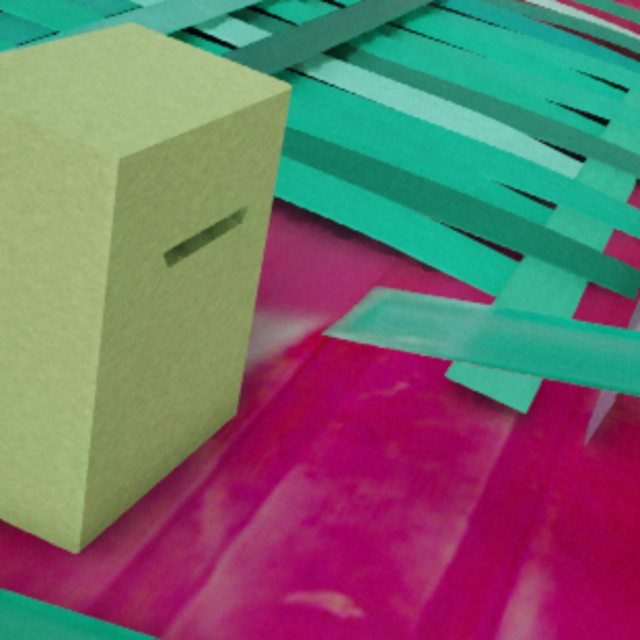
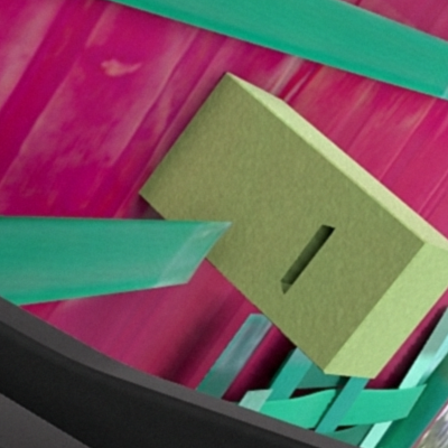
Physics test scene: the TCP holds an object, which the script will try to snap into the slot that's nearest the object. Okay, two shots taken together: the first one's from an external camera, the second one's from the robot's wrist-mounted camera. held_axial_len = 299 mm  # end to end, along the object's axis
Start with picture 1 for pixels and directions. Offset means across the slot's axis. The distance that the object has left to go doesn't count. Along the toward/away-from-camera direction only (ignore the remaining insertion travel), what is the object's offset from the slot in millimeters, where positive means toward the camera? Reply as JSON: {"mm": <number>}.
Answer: {"mm": -12.0}
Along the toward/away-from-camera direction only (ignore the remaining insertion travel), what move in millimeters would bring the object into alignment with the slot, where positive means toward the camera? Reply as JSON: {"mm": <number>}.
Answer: {"mm": 12.0}
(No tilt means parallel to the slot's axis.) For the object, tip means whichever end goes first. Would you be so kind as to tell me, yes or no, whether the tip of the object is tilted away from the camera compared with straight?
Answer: Yes
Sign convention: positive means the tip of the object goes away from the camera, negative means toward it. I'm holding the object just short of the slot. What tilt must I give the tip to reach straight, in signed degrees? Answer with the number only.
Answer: -10
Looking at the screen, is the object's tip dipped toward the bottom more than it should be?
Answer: Yes
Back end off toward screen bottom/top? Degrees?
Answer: Toward screen top, 11°
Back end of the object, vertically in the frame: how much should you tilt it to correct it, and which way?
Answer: 11°, down
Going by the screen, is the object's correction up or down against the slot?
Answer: The correction is up on the screen.
